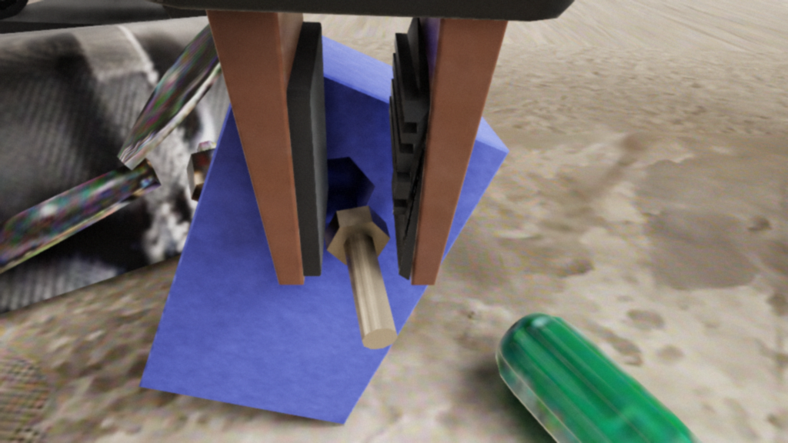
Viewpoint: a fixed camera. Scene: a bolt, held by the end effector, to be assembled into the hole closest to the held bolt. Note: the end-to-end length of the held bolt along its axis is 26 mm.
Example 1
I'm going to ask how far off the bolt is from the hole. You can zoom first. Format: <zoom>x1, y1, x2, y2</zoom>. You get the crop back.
<zoom>240, 80, 550, 390</zoom>
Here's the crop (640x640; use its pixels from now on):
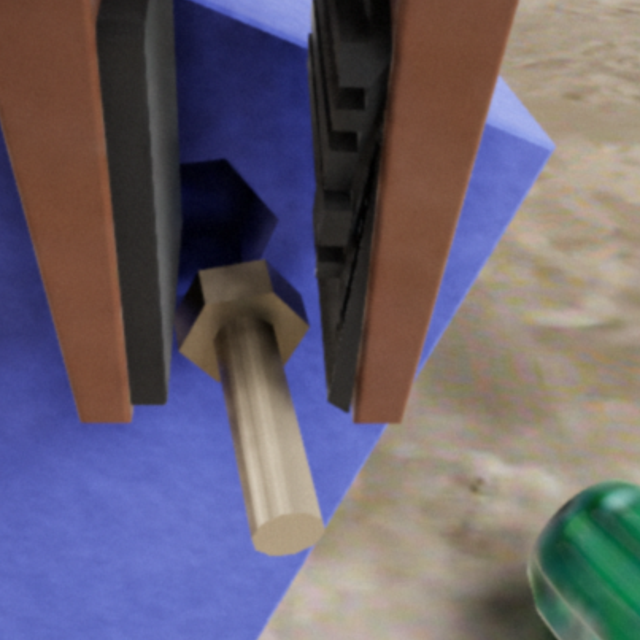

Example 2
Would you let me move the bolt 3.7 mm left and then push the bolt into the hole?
Not yet. Swing the bolt's back end 4° left and 13° closer to the camera, pivoting on its leading end. Then make that move, and slide it straight in.
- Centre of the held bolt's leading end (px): (237, 305)
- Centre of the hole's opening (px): (192, 230)
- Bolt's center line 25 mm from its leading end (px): (286, 524)
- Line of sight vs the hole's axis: 28°
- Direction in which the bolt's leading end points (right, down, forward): [-0.21, -0.69, 0.70]
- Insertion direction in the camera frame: [-0.14, -0.52, 0.84]
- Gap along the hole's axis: 15.7 mm
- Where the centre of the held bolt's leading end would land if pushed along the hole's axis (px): (226, 228)
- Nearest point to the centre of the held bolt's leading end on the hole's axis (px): (198, 307)
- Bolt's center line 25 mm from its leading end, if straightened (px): (260, 479)
